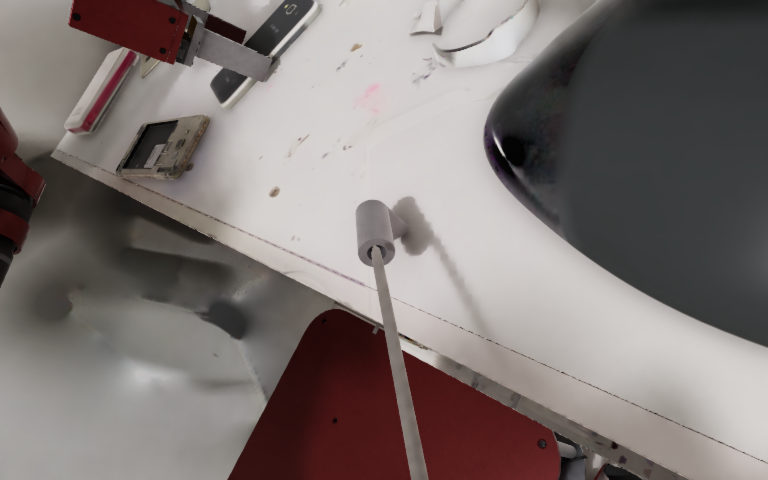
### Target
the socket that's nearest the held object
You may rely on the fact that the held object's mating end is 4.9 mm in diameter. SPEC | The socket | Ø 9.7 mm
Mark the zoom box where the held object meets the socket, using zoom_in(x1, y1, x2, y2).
zoom_in(330, 190, 430, 290)
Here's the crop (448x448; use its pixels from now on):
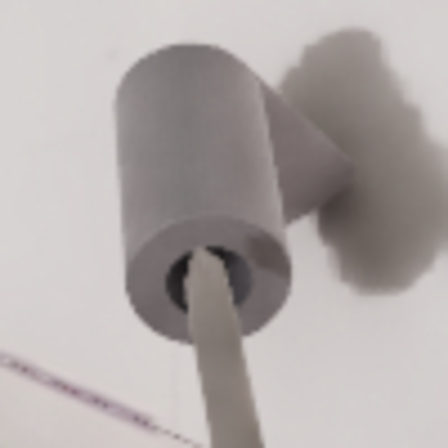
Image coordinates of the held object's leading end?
x=199, y=248
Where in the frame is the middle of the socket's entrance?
x=209, y=282
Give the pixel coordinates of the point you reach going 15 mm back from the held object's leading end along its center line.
x=218, y=346
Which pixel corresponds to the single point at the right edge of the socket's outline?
x=253, y=277
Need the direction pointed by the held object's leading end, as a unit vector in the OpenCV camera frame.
[-0.14, -0.63, 0.76]
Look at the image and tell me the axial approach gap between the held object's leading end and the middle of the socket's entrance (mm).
5.8 mm
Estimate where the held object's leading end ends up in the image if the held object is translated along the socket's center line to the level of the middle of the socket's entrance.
x=195, y=216
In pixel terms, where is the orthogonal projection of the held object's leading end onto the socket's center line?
x=213, y=315
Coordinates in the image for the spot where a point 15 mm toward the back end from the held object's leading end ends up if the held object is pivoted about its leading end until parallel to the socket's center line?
x=210, y=340
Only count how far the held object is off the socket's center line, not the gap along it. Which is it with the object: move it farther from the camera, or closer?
Move it farther from the camera, 9.2 mm.
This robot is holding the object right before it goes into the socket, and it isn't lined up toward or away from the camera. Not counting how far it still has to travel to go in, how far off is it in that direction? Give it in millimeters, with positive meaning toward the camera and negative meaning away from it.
+9.2 mm
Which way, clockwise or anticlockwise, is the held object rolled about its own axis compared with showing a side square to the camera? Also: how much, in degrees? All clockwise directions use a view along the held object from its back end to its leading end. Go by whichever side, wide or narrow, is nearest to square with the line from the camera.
Can't tell exactly from this view: probably between 23° clockwise and 7° anticlockwise. I'd look again from closer, or from another side.
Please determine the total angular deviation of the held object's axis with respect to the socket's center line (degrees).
4°
